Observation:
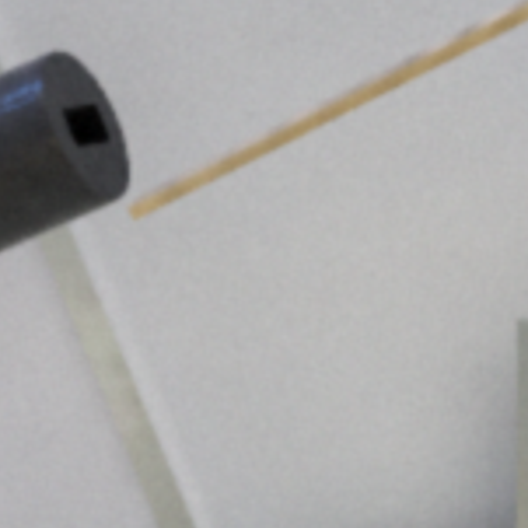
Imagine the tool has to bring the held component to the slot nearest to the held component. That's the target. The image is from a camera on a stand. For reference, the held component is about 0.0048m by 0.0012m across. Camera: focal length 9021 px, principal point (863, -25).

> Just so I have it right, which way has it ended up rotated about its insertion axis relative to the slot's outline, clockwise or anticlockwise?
Anticlockwise

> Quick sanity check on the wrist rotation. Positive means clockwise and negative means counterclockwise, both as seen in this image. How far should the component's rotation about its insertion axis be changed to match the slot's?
13°

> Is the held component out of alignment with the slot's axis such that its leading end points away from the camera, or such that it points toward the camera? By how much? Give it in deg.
away, 2°

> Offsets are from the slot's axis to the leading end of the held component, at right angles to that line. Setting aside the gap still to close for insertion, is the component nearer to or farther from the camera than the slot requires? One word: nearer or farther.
nearer

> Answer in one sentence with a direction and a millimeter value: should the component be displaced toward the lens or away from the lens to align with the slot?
It should be displaced 3.1 mm away from the lens.

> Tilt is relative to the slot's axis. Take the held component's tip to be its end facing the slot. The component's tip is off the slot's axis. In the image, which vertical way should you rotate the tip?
Up

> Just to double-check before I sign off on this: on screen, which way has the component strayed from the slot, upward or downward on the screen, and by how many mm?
Downward, 7.4 mm

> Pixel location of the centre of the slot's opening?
(86, 125)

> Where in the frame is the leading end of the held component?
(138, 207)

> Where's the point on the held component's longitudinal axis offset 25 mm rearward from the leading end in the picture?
(407, 70)

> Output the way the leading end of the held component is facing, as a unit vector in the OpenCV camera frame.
[-0.84, 0.42, 0.34]

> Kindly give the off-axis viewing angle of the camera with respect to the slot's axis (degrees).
67°

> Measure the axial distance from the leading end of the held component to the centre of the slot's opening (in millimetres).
2.5 mm

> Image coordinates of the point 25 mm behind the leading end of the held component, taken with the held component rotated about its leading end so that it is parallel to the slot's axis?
(418, 84)

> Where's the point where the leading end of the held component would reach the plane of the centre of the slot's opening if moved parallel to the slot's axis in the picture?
(110, 219)
